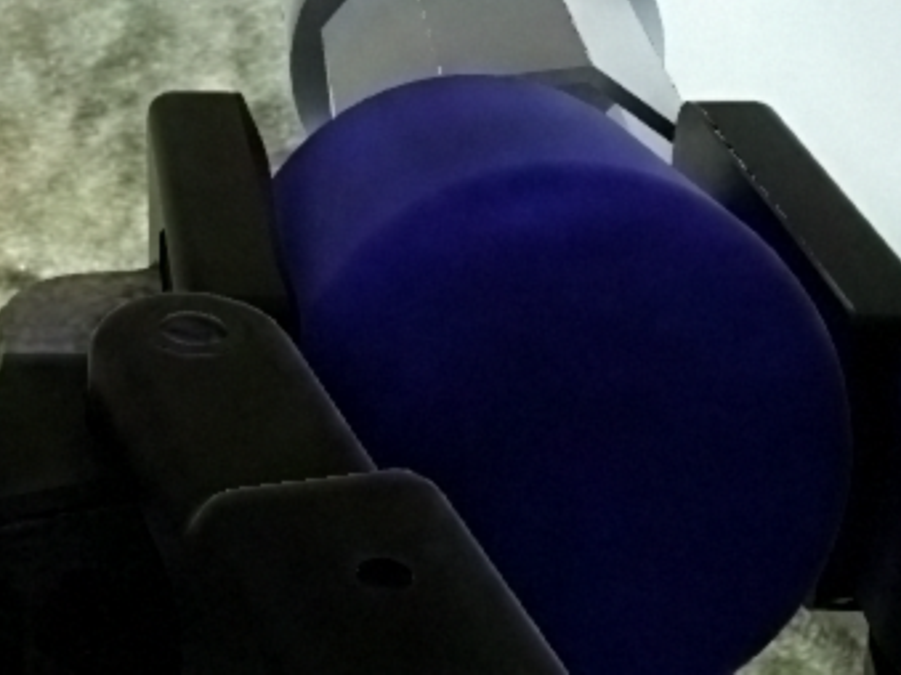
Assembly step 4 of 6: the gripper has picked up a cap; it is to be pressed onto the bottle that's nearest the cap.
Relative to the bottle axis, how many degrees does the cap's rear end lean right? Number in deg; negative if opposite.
+7
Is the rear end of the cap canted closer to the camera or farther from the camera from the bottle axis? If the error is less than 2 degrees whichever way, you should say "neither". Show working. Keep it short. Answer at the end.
If it were straight, the cap would be seen about 31° from end-on
It's seen about 19° from end-on
Its rear end leans 31 - 19 = 12° closer to the camera, so its leading end points farther from the camera
Answer: Closer
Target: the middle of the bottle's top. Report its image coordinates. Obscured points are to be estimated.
(531, 234)
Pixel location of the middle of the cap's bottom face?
(468, 308)
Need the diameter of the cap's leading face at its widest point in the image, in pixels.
478
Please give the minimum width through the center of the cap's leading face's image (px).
460
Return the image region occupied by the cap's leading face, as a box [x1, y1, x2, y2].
[230, 74, 706, 538]
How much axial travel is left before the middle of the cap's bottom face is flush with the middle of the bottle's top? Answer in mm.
11.8 mm
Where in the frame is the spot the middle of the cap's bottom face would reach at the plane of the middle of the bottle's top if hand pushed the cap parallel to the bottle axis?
(447, 233)
